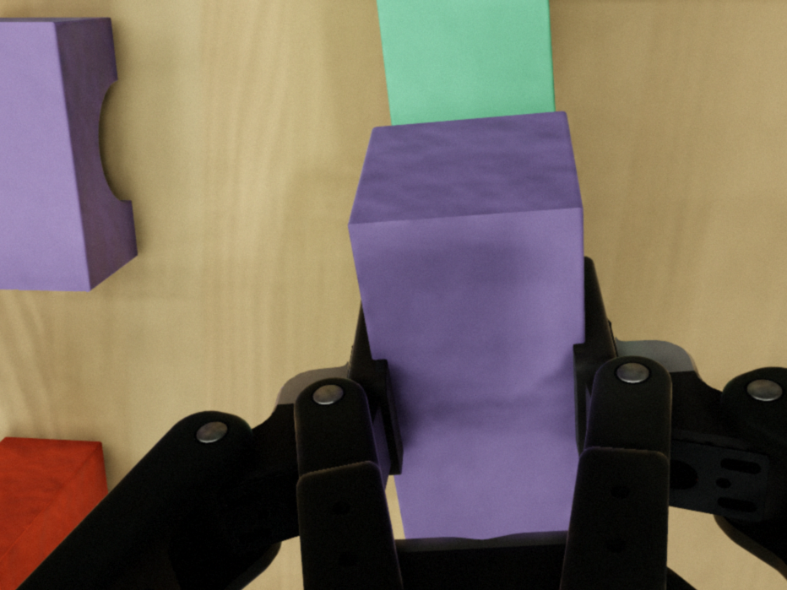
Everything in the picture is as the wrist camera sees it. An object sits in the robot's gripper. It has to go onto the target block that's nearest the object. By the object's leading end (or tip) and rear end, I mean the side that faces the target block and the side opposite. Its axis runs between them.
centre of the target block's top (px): (484, 255)
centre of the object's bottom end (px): (482, 284)
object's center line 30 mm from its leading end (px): (481, 373)
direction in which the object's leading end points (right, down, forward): [0.07, -0.58, 0.81]
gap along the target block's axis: 22 mm
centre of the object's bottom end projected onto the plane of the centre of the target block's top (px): (484, 255)
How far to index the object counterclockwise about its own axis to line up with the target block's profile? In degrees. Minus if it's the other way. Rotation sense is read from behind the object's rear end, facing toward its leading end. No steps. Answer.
1
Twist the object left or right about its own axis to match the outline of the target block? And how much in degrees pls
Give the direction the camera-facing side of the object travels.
left, 1 degree
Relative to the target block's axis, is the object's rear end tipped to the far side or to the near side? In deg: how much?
far side, 15 degrees
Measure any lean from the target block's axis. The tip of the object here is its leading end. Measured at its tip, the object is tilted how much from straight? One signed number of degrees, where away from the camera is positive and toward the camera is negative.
-15°
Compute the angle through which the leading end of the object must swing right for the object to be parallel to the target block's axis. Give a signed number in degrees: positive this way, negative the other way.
2
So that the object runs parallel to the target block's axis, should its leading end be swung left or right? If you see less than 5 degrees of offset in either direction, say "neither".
neither
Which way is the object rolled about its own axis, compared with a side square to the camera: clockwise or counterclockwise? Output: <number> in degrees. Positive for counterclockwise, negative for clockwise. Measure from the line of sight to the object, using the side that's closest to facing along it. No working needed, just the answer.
5
